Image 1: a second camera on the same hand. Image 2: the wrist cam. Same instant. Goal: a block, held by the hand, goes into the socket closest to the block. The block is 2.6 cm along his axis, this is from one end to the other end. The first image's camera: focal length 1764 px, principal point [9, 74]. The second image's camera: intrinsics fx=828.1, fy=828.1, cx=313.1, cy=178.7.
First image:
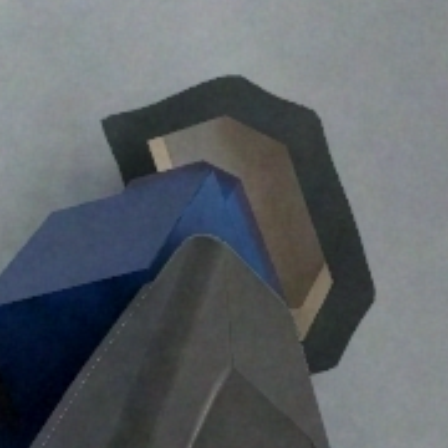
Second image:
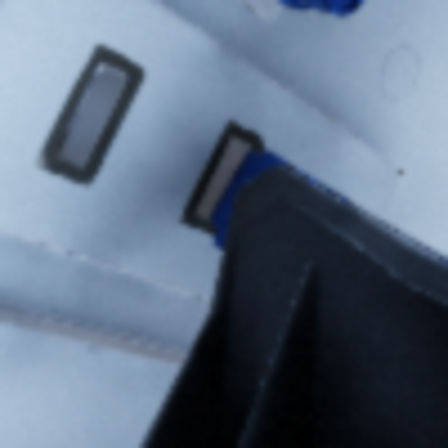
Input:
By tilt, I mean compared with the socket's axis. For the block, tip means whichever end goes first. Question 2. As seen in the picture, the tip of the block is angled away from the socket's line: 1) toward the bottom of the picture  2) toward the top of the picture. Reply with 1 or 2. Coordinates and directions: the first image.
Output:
2
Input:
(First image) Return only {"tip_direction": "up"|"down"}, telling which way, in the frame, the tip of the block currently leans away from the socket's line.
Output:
{"tip_direction": "up"}
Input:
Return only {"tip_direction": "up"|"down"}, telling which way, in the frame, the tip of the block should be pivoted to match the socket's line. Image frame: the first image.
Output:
{"tip_direction": "down"}
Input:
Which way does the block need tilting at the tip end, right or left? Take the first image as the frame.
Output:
Left
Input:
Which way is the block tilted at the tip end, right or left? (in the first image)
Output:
Right
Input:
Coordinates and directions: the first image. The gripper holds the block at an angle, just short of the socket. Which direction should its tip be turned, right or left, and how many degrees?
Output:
Left, 11 degrees
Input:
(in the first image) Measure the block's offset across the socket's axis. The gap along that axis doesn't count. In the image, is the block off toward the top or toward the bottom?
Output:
Bottom
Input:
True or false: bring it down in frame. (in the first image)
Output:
False
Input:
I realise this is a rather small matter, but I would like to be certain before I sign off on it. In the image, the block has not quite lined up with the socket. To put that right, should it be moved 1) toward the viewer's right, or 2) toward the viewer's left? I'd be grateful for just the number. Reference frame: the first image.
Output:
1
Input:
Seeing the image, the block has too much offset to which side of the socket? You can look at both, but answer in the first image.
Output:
The left
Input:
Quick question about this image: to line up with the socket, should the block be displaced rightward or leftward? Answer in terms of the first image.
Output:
It should be displaced rightward.
